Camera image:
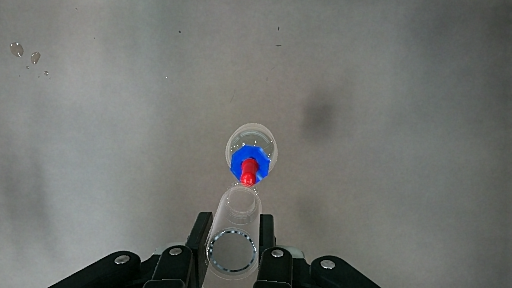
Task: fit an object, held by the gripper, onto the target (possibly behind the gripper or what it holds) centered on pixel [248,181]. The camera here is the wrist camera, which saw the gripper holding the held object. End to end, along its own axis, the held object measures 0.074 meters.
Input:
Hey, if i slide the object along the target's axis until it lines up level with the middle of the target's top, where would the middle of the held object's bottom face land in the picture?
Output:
(244, 182)
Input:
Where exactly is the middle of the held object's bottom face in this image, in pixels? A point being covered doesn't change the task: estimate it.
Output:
(242, 195)
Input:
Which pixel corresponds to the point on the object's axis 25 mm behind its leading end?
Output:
(239, 210)
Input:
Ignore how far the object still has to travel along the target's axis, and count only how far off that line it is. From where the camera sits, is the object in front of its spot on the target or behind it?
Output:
behind
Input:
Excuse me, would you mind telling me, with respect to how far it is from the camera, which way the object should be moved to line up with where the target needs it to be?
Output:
Nearer the camera
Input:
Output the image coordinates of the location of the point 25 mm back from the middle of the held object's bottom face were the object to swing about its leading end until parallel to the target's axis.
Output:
(239, 210)
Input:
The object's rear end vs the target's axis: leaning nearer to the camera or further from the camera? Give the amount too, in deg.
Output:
0°
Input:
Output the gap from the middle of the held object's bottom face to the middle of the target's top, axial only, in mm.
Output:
27 mm
